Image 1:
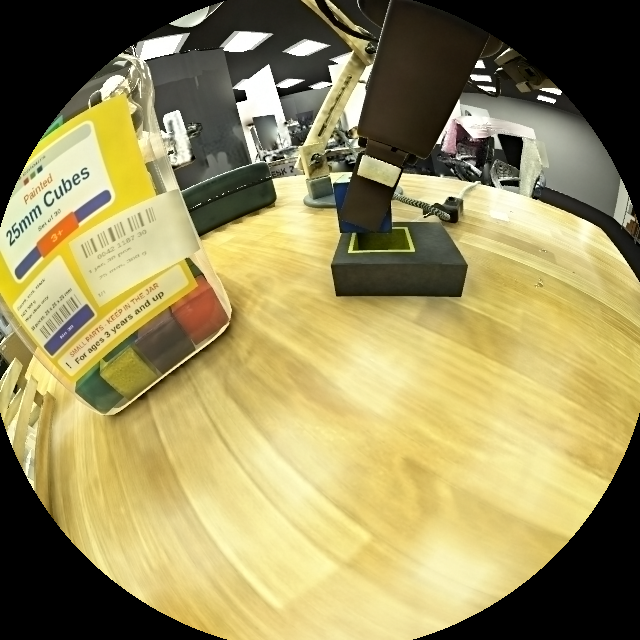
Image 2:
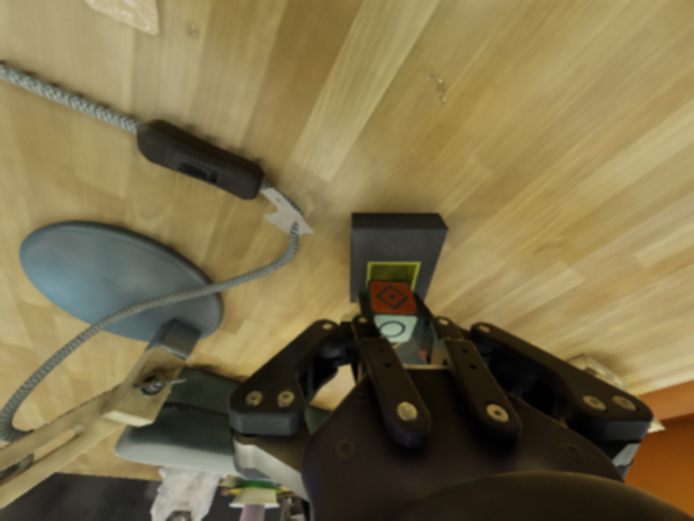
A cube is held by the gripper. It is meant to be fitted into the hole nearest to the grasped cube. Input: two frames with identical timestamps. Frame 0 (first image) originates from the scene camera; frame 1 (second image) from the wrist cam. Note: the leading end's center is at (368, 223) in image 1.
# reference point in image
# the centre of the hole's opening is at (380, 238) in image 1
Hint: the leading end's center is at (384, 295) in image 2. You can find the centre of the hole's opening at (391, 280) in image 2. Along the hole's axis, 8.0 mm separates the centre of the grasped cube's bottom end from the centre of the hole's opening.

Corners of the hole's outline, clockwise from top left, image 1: (356, 229), (404, 228), (410, 249), (352, 250)
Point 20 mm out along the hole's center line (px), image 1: (378, 206)
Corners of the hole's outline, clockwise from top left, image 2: (371, 264), (417, 264), (408, 295), (368, 295)
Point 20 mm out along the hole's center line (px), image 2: (395, 301)
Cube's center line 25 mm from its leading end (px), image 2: (390, 324)
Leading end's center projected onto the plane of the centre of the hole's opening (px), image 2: (383, 287)
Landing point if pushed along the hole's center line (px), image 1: (369, 235)
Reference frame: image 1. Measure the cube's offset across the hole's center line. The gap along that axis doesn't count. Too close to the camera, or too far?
Too far.
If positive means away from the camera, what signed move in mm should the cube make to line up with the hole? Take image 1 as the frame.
-5 mm
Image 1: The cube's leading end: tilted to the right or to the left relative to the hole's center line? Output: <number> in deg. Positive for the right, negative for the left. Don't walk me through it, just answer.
-1
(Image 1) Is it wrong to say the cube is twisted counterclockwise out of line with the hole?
Yes
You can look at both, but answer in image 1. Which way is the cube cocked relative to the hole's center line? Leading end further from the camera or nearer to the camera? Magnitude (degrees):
Further, 1°
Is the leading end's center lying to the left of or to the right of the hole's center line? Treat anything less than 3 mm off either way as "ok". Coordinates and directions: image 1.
Left
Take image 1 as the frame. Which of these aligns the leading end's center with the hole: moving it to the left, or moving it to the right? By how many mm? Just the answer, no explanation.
Right, 7 mm
